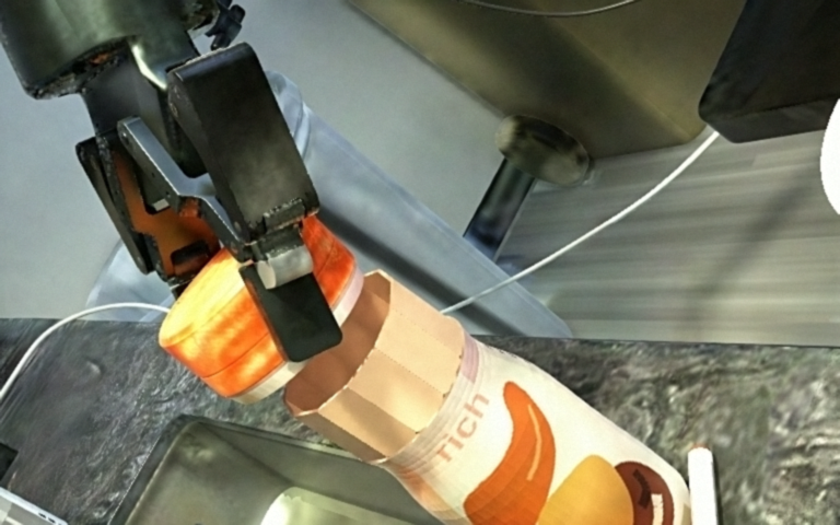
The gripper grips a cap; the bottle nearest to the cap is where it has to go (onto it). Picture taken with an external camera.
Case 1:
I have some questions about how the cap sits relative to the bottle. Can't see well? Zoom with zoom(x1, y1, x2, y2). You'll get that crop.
zoom(200, 225, 500, 525)
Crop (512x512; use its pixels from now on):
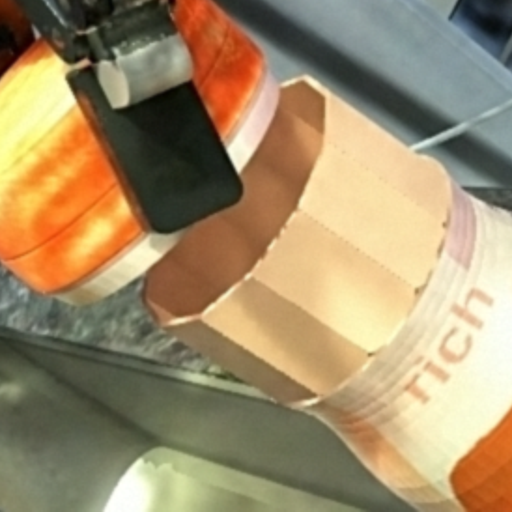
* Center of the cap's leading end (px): (170, 189)
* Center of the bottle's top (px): (234, 198)
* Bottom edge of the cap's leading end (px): (65, 303)
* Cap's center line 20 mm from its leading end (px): (105, 128)
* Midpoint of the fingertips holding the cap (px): (140, 254)
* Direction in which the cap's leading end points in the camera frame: [0.68, 0.67, 0.29]
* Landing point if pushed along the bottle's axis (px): (216, 219)
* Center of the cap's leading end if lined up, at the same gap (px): (189, 167)

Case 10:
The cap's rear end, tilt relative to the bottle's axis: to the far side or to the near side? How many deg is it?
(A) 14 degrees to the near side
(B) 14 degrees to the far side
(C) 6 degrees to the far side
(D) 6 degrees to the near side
C

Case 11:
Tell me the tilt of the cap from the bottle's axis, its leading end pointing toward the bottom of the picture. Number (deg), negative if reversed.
9

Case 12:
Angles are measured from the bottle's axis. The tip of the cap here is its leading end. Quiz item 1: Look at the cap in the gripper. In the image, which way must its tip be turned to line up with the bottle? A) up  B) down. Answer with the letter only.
A

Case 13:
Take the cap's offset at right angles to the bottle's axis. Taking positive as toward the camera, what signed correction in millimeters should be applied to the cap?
+1.9 mm
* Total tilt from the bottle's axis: 11 degrees
